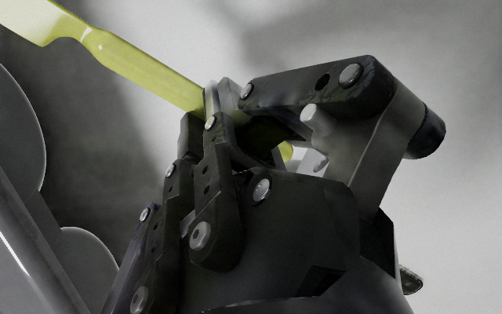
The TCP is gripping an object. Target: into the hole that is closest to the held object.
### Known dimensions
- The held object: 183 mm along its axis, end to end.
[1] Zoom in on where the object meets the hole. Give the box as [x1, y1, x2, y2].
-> [250, 120, 350, 220]
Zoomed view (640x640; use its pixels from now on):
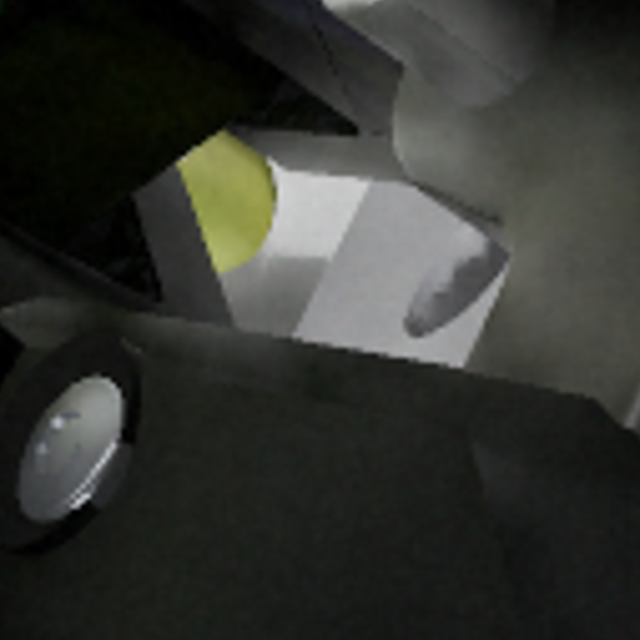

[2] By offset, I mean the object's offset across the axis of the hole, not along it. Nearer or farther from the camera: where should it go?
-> nearer

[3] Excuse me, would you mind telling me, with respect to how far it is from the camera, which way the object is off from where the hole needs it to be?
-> Too far from the camera

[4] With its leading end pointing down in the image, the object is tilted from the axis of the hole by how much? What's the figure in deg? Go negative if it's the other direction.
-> 1

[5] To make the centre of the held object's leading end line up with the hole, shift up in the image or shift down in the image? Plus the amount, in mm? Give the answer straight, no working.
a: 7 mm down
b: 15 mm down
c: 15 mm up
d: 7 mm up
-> d

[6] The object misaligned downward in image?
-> Yes

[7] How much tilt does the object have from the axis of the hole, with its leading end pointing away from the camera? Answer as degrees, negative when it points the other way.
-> 4
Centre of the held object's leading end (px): (246, 230)
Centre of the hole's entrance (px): (468, 263)
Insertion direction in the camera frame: [0.81, 0.43, 0.41]
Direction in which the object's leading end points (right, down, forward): [0.77, 0.43, 0.48]
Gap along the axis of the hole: 14 mm
